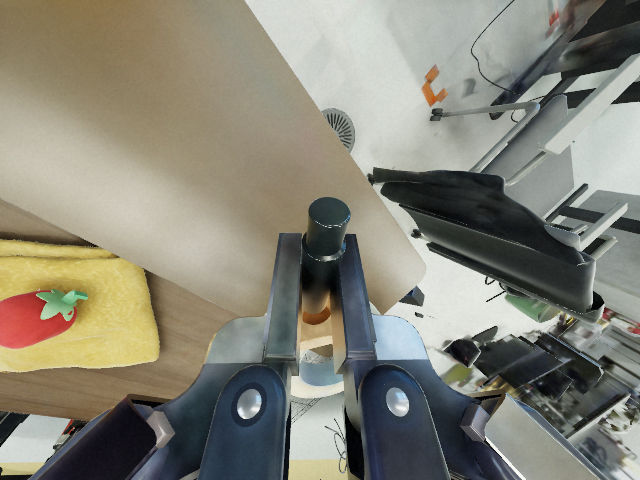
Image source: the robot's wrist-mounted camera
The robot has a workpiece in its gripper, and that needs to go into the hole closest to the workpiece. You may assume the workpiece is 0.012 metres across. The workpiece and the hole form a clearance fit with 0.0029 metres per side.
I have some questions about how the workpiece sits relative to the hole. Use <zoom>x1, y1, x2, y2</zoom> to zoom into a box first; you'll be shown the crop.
<zoom>240, 240, 360, 360</zoom>
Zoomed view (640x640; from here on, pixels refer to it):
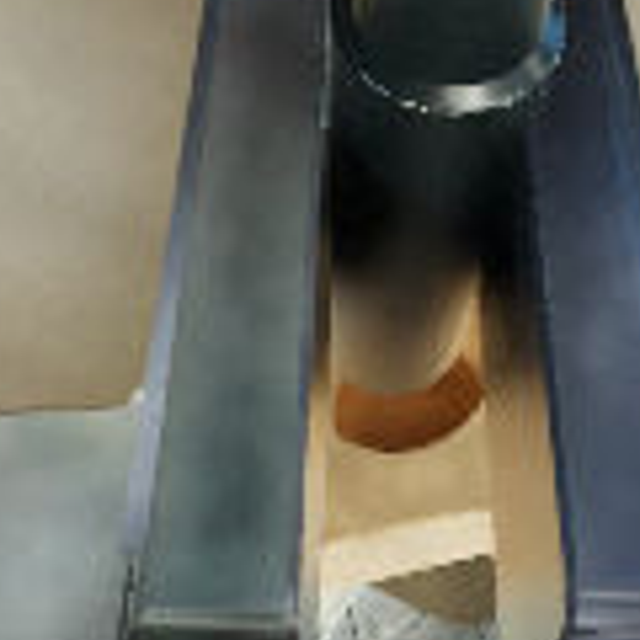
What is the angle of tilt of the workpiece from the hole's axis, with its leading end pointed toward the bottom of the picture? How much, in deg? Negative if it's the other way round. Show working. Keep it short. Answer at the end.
Leading end at (390, 324)
30 mm back along its center line: (423, 150)
If it were straight, that would be at (362, 191)
The difference has a component of 42.5 px toward the top of the picture
At about 15.53 px/mm, that's 42.5 / 15.53 = 2.7 mm
Its rear end leans asin(2.7 / 30) = 5° that way, so its leading end points toward the bottom of the picture
So: 5
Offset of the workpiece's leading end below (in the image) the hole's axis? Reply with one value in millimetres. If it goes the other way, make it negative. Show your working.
Leading end at (390, 324), hole at (395, 344)
Gap along the axis ≈ 6.5 mm
Pushed straight in, it lands at (395, 343)
Its miss has a component of 0.3 px toward the top of the picture
Scale that way ≈ 11.52 px/mm
Offset = 0.3 / 11.52 = 0.0 mm
So: 0.0
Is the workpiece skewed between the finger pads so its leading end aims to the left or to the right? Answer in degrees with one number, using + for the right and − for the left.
-2
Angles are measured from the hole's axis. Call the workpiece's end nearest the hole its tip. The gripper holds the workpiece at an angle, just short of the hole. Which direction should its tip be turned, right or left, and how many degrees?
Right, 7 degrees
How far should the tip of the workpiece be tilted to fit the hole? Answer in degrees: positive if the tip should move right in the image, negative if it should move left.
+7°
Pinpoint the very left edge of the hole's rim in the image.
(294, 345)
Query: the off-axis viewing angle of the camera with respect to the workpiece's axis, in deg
20°
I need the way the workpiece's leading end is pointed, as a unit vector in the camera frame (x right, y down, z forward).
[-0.09, 0.60, 0.80]
